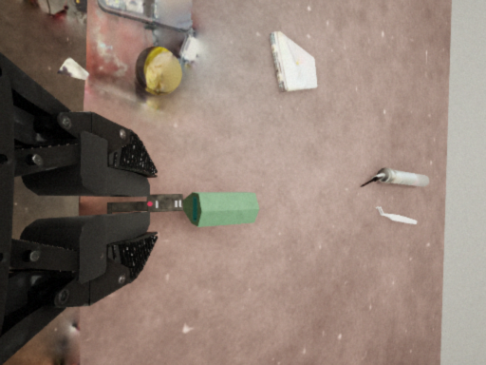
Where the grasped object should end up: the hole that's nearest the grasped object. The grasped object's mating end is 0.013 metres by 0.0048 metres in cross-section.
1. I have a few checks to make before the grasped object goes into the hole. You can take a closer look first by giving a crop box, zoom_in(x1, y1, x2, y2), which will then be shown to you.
zoom_in(120, 150, 220, 250)
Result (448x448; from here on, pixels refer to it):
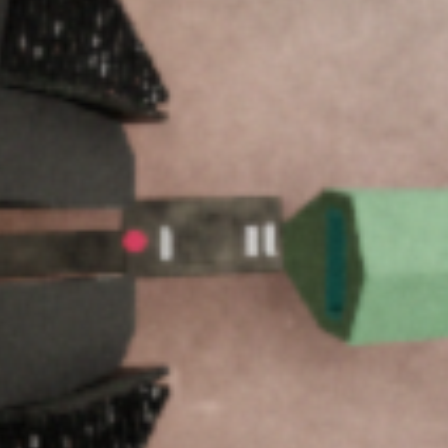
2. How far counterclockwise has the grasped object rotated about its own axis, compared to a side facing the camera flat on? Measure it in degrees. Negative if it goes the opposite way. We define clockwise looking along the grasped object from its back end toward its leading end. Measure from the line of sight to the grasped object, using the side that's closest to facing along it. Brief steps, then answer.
Across its leading end, its midline runs from (280, 196) to (282, 272)
Square to the camera, that would run from (280, 196) to (281, 272)
So it's rolled about 2° counterclockwise
Final answer: 2
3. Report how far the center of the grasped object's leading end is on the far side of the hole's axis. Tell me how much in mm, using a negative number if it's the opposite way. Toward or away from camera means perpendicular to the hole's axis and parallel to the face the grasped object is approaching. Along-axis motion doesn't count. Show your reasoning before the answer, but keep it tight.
Leading end at (281, 234), hole at (335, 264)
Gap along the axis ≈ 9.7 mm
Pushed straight in, it lands at (335, 232)
Its miss has a component of 0.0 px away from the camera
Scale that way ≈ 1.94 px/mm
Offset = 0.0 / 1.94 = 0.0 mm
Final answer: 0.0
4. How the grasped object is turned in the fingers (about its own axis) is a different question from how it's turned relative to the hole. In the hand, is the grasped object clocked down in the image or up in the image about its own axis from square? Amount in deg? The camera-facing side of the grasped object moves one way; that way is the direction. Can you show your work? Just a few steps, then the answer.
Across its leading end, its midline runs from (280, 196) to (282, 272)
Square in the fingers, that would run from (280, 196) to (281, 272)
So it's rolled about 2° up in the image
Final answer: up, 2°
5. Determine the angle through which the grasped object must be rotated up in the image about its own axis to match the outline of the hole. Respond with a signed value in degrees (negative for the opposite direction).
-9
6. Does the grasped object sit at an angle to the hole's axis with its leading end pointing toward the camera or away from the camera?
toward
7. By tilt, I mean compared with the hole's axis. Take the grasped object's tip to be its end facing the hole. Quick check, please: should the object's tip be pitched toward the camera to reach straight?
No
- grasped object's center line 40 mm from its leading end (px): (28, 242)
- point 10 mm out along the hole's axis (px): (280, 266)
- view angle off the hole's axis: 70°
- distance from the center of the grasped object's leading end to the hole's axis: 5.5 mm
